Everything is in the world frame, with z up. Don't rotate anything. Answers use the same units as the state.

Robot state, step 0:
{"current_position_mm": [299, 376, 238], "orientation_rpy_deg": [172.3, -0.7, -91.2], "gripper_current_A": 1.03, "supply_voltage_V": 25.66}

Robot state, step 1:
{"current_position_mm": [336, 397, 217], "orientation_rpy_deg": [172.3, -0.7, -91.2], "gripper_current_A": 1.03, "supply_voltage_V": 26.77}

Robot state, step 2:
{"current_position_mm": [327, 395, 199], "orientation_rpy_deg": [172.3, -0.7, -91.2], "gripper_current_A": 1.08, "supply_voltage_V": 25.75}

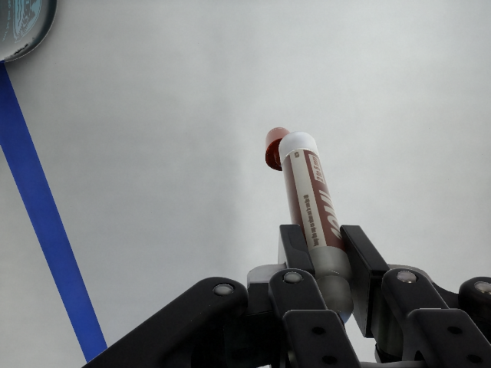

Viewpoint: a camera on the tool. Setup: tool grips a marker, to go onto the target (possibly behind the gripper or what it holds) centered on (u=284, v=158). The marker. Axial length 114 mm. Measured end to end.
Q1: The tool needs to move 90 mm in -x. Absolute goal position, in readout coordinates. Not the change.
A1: [237, 395, 199]
